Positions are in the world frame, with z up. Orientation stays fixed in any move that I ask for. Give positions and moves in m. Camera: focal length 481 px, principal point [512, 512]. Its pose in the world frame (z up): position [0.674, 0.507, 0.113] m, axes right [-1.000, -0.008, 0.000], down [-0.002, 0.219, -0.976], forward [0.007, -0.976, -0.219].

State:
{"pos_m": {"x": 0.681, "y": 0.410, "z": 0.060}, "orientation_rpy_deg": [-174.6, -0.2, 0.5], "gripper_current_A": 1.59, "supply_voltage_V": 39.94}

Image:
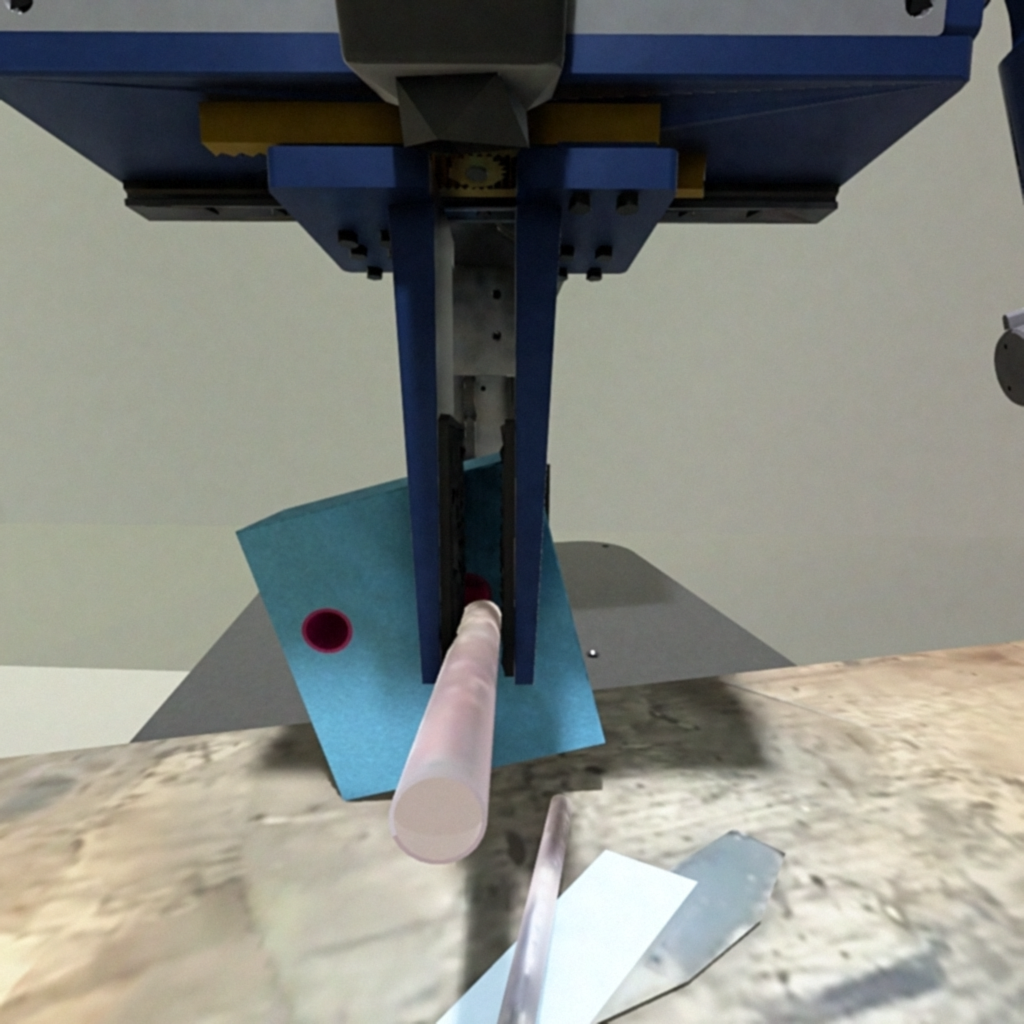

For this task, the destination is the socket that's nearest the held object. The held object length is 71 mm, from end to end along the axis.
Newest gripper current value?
1.59 A
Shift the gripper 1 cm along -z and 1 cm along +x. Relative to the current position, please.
{"x": 0.010, "y": 0.000, "z": -0.010}
